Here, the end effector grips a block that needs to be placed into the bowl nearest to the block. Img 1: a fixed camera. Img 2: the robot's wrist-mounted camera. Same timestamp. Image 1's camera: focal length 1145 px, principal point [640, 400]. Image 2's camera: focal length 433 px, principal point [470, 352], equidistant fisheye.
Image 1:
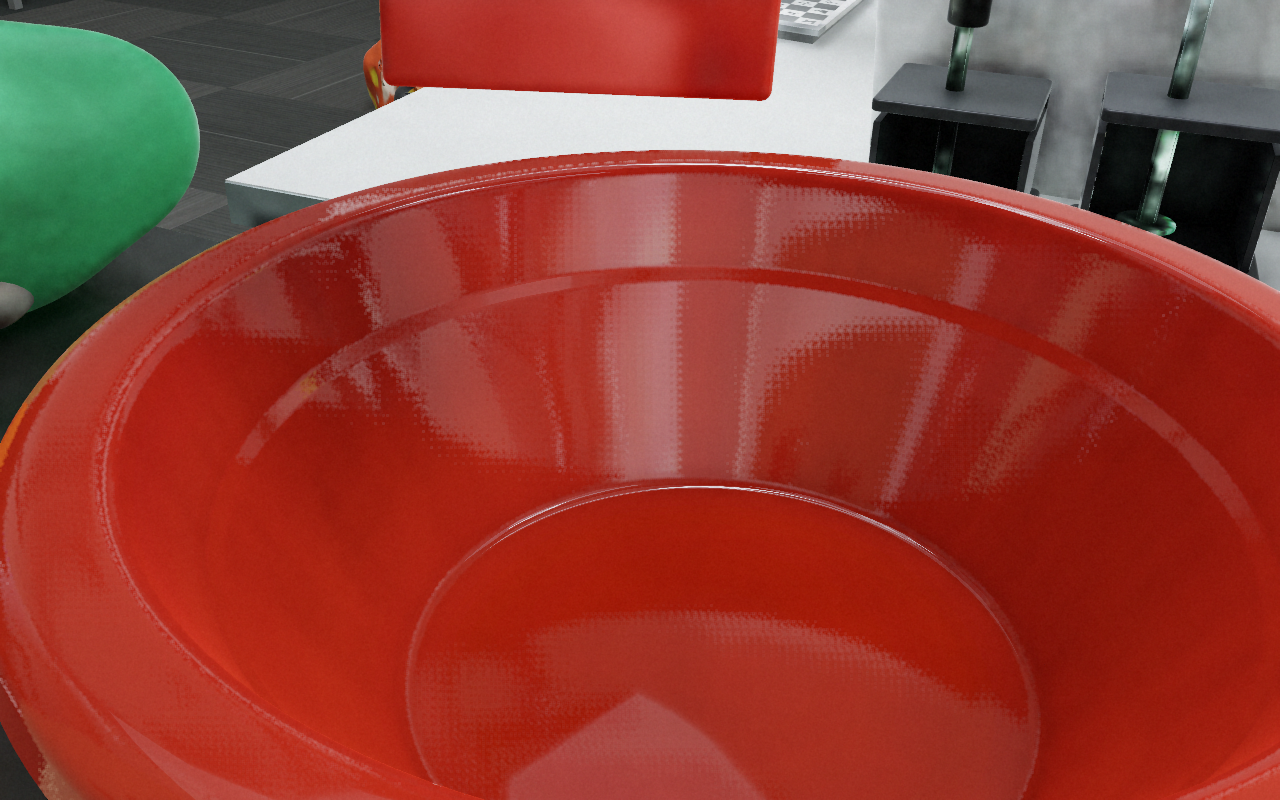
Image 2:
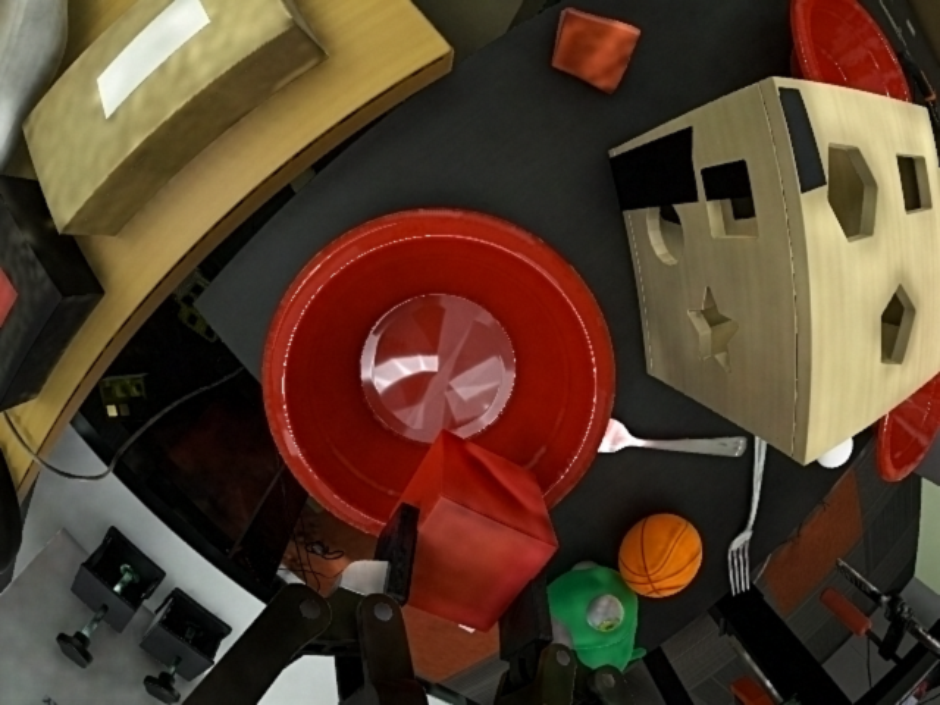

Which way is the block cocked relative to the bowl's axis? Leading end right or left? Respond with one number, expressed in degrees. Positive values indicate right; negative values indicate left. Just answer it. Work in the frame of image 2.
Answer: -0.8
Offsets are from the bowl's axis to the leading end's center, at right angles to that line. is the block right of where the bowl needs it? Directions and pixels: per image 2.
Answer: yes
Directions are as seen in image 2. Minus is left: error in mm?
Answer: 2.2 mm
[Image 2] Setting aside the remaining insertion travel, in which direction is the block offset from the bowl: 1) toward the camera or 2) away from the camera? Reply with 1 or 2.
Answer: 2
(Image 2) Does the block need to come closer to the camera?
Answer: Yes.
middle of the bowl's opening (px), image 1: [739, 359]
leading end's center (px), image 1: [601, 45]
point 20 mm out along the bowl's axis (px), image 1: [749, 210]
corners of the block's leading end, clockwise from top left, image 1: [379, 88], [475, 1], [776, 10], [771, 103]
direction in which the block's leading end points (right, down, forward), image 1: [0.00, 0.86, 0.51]
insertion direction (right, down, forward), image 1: [-0.02, 0.86, 0.51]
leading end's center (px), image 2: [461, 495]
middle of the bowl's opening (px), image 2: [442, 401]
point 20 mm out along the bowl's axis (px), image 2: [444, 416]
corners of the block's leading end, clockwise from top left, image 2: [442, 427], [535, 471], [478, 551], [388, 515]
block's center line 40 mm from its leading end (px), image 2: [473, 553]
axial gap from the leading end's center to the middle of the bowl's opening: 32.6 mm
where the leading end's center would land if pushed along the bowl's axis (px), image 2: [455, 460]
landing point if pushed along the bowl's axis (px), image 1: [601, 271]
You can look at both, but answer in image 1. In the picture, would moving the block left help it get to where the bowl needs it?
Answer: No
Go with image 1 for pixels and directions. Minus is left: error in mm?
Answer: -19.1 mm
